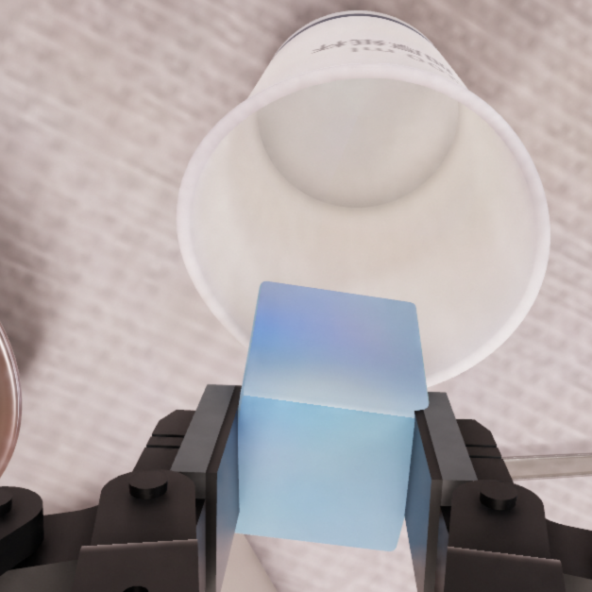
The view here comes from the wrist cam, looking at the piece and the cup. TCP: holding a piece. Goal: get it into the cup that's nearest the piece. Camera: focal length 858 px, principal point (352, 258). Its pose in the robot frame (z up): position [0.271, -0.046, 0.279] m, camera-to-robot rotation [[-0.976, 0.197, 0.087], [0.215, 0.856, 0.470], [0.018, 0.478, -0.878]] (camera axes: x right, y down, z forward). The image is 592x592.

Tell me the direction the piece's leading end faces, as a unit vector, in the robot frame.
[-0.01, 0.00, -1.00]

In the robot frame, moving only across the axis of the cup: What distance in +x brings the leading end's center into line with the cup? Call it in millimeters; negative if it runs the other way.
-12.4

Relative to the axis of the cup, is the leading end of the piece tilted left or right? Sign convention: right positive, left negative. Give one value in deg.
1

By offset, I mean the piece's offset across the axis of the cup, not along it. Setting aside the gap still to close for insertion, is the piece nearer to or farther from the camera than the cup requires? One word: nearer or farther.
farther

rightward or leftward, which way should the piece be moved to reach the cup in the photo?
rightward

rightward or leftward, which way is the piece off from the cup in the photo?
leftward

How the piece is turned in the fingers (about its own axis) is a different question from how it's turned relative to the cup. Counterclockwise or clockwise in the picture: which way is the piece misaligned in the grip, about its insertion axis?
clockwise

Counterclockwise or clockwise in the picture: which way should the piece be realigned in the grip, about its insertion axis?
counterclockwise

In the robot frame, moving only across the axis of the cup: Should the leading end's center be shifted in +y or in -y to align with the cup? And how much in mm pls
21.2 mm -y

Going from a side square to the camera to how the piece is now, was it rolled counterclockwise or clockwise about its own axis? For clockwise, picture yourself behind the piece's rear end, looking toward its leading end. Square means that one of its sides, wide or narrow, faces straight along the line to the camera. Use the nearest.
clockwise

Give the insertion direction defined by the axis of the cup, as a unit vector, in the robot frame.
[0.00, 0.00, -1.00]

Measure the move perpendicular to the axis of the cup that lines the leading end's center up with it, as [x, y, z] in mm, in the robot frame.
[-12.4, -21.2, 0.0]
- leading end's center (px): (327, 353)
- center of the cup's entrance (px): (363, 248)
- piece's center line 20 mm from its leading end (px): (325, 412)
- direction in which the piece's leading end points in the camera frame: [-0.01, -0.48, 0.88]
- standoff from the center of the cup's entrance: 3.3 mm
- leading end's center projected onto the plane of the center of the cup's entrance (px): (327, 344)
